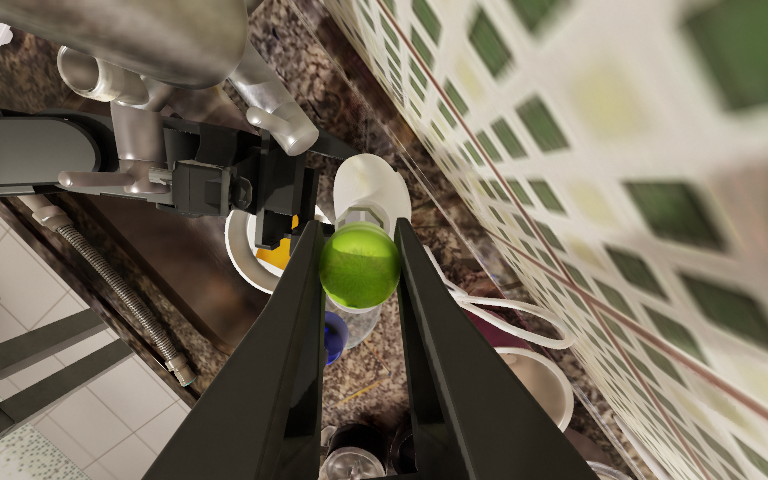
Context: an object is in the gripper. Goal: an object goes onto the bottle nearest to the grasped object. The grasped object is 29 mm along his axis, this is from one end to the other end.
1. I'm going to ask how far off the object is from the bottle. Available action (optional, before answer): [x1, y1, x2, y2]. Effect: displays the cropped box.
[280, 190, 440, 350]
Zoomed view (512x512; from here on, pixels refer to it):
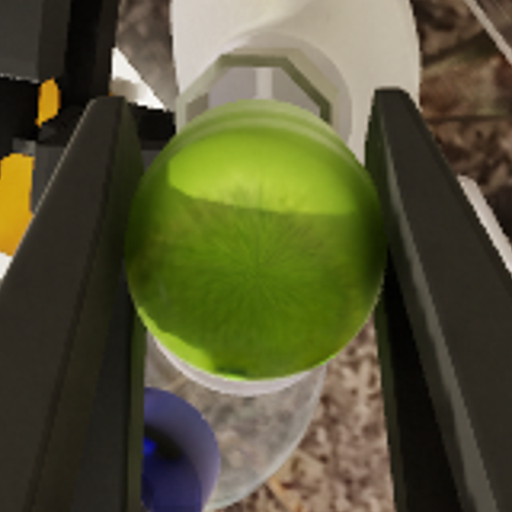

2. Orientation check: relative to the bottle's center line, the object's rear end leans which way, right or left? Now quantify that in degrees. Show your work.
Leading end at (257, 206)
20 mm back along its center line: (257, 248)
If it were straight, that would be at (220, 261)
The difference has a component of 36.3 px right
At about 10.0 px/mm, that's 36.3 / 10.0 = 3.6 mm
Its rear end leans asin(3.6 / 20) = 10° that way, so its leading end points left
Answer: right, 10°

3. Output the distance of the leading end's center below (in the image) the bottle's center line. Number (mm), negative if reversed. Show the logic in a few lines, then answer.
Leading end at (257, 206), bottle at (252, 134)
Gap along the axis ≈ 4.8 mm
Pushed straight on, it lands at (264, 195)
Its miss has a component of 61.7 px down in the image
Scale that way ≈ 7.7 px/mm
Offset = 61.7 / 7.7 = 8.0 mm
Answer: +8.0

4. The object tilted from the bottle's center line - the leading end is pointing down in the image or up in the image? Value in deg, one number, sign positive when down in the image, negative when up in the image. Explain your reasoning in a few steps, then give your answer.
Leading end at (257, 206)
20 mm back along its center line: (257, 248)
If it were straight, that would be at (220, 261)
The difference has a component of 13.3 px up in the image
At about 9.65 px/mm, that's 13.3 / 9.65 = 1.4 mm
Its rear end leans asin(1.4 / 20) = 4° that way, so its leading end points down in the image
Answer: +4

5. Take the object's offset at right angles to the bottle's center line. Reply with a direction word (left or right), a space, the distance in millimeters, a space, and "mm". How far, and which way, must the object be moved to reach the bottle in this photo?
left 1.4 mm

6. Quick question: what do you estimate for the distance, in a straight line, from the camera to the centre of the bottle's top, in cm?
10.6 cm
